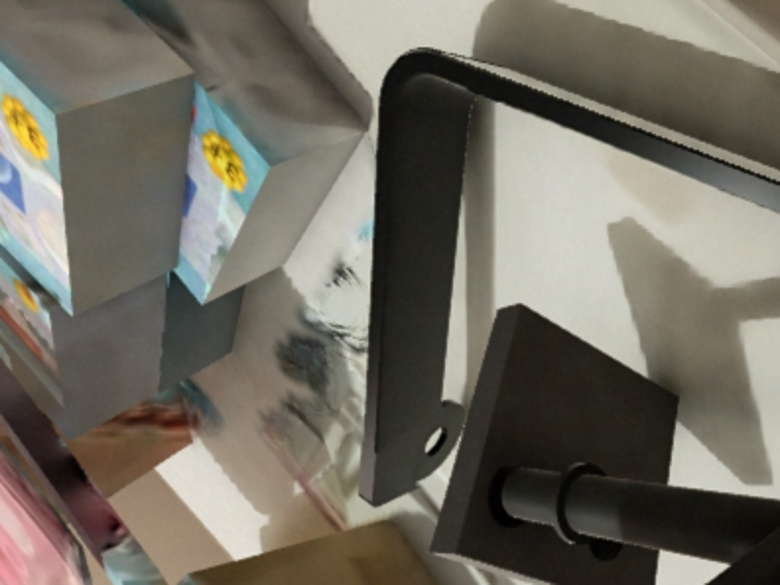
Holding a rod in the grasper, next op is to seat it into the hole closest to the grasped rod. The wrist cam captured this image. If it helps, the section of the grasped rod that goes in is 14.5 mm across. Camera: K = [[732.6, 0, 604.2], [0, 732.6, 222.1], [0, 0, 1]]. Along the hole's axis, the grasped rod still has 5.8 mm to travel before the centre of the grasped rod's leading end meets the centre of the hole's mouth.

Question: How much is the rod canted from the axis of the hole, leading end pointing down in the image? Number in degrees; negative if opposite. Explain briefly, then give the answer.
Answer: Leading end at (520, 492)
50 mm back along its center line: (638, 512)
If it were straight, that would be at (643, 489)
The difference has a component of 23.1 px down in the image
At about 4.05 px/mm, that's 23.1 / 4.05 = 5.7 mm
Its back end leans asin(5.7 / 50) = 7° that way, so its leading end points up in the image
=> -7
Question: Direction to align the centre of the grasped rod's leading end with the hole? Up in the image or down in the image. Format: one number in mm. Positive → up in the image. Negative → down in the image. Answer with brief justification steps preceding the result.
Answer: Leading end at (520, 492), hole at (511, 495)
Gap along the axis ≈ 5.8 mm
Pushed straight in, it lands at (508, 492)
Its miss has a component of 2.6 px up in the image
Scale that way ≈ 3.38 px/mm
Offset = 2.6 / 3.38 = 0.8 mm
=> -0.8
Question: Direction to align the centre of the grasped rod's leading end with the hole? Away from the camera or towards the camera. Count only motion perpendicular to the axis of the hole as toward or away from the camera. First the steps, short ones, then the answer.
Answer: Leading end at (520, 492), hole at (511, 495)
Gap along the axis ≈ 5.8 mm
Pushed straight in, it lands at (508, 492)
Its miss has a component of 3.4 px towards the camera
Scale that way ≈ 2.46 px/mm
Offset = 3.4 / 2.46 = 1.4 mm
=> away
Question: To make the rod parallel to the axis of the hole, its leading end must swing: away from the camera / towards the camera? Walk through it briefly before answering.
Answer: If it were straight, the rod would be seen about 40° from end-on
It's seen about 39° from end-on
Its back end leans 40 - 39 = 1° towards the camera, so its leading end points away from the camera
=> towards
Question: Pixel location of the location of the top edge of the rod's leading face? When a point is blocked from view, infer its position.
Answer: (522, 467)
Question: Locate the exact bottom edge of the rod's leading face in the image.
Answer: (518, 517)
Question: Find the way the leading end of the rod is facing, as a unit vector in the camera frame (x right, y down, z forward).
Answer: [-0.70, 0.15, 0.70]
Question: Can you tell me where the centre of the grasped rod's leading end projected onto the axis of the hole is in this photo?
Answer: (524, 495)
